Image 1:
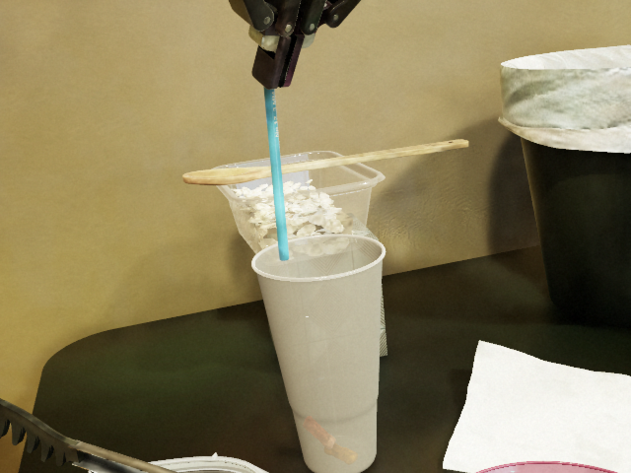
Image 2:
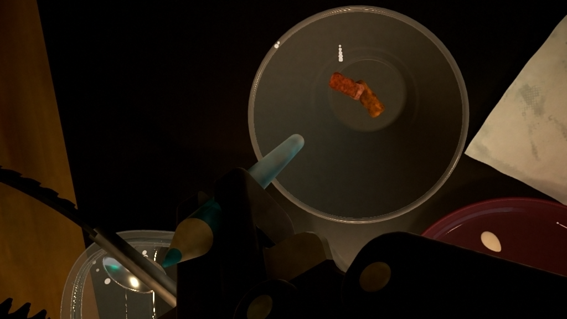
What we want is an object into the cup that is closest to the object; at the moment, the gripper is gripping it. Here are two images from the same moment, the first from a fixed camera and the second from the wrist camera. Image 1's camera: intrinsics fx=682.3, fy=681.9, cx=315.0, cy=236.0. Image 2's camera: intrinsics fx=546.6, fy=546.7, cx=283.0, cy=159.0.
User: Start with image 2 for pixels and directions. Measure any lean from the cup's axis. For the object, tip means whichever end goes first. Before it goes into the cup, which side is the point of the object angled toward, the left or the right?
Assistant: It's angled toward the left.
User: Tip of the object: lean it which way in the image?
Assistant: Right
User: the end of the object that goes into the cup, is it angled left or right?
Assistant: left
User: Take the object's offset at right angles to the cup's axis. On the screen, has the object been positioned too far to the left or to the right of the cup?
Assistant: It has been positioned too far to the left.
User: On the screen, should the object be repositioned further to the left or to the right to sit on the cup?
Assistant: It should be repositioned further to the right.
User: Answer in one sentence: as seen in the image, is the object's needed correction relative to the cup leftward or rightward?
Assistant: Its needed correction is rightward.
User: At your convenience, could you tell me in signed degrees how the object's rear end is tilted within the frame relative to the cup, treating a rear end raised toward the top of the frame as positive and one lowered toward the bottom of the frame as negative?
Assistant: +2°
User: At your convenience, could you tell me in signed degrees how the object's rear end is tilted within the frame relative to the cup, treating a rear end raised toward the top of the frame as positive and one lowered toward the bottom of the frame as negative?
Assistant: +2°
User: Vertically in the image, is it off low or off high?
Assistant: Low
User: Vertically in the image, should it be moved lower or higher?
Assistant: Higher
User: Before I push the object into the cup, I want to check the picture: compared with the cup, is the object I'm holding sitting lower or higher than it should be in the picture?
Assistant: lower
